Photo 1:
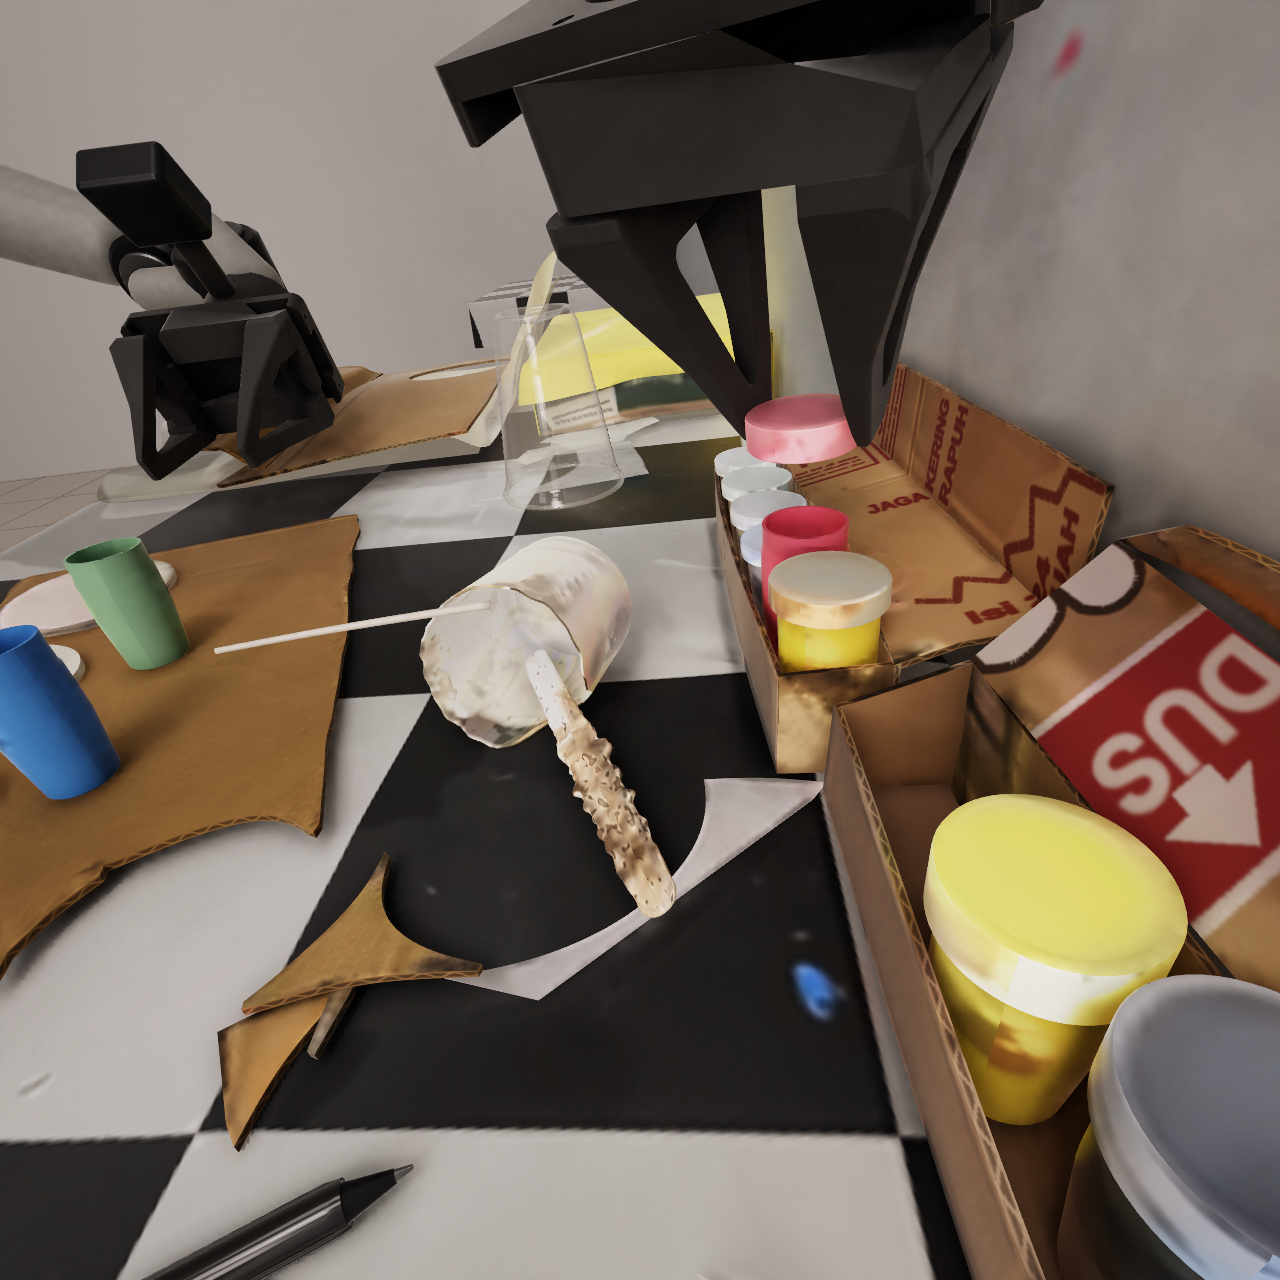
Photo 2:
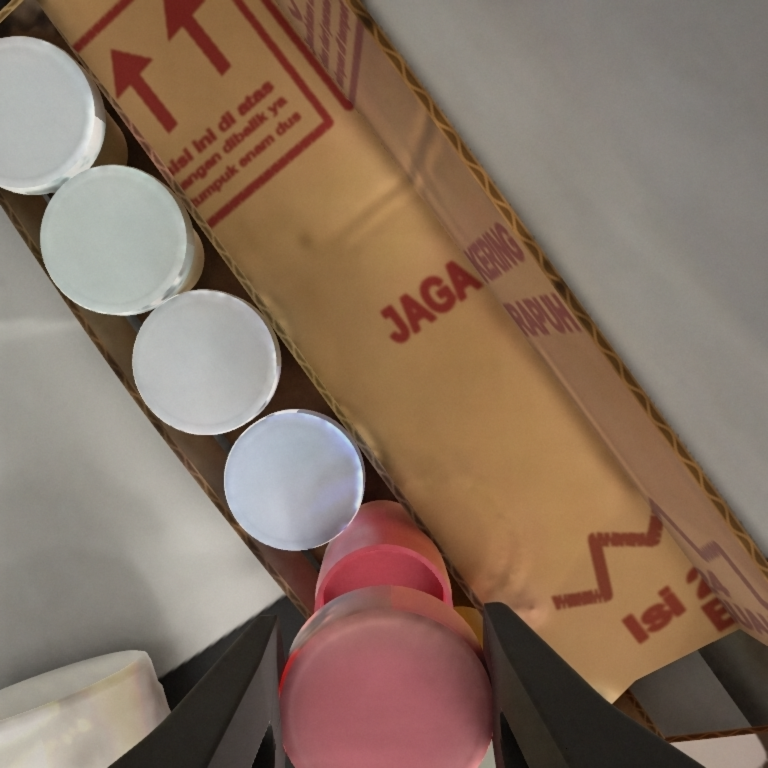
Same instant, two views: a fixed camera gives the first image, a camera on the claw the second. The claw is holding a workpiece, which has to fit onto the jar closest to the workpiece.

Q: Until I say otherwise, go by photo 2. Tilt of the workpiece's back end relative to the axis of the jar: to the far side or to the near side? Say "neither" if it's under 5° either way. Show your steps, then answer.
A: If it were straight, the workpiece would be seen about 24° from end-on
It's seen about 27° from end-on
Its back end leans 27 - 24 = 3° to the far side, so its leading end points to the near side
Answer: neither

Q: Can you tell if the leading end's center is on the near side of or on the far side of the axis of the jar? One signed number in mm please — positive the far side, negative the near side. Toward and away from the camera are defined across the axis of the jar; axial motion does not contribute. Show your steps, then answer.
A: Photo 2: leading end at (386, 683), jar at (383, 613)
Photo 1: leading end at (802, 443), jar at (804, 521)
Let g be the gap along the axis, d the offset away from photo 2's camera, and s the offset to the right in photo 2
s ≈ 0.0 mm
In photo 2 it looks 10.0 mm out along the axis: 0.33 g + 0.95 d = 10.0
In photo 1 it looks 21.1 mm out along the axis: 0.92 g - 0.36 d - 0.15 s = 21.1
Solving: g = 23.8 mm, d = 2.3 mm
Answer: +2.3

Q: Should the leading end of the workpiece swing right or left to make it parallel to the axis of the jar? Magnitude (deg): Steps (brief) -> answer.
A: Leading end at (386, 683)
10 mm back along its center line: (386, 719)
If it were straight, that would be at (386, 714)
The difference has a component of 0.4 px left
At about 7.36 px/mm, that's 0.4 / 7.36 = 0.1 mm
Its back end leans asin(0.1 / 10) = 1° that way, so its leading end points right
Answer: 1° left

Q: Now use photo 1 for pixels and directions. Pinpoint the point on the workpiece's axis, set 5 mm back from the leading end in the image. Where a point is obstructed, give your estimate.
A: (802, 424)

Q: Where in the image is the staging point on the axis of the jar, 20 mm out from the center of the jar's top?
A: (805, 454)

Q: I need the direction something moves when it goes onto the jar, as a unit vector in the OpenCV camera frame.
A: [0.11, 0.84, 0.53]

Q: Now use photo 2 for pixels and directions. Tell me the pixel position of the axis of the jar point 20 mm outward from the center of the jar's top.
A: (385, 657)

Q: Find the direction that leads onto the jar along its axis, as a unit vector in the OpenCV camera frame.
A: [-0.01, -0.05, 1.00]

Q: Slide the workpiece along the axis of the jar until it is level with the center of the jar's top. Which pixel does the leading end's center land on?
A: (384, 625)

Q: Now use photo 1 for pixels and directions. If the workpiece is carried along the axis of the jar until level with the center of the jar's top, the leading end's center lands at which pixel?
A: (801, 524)
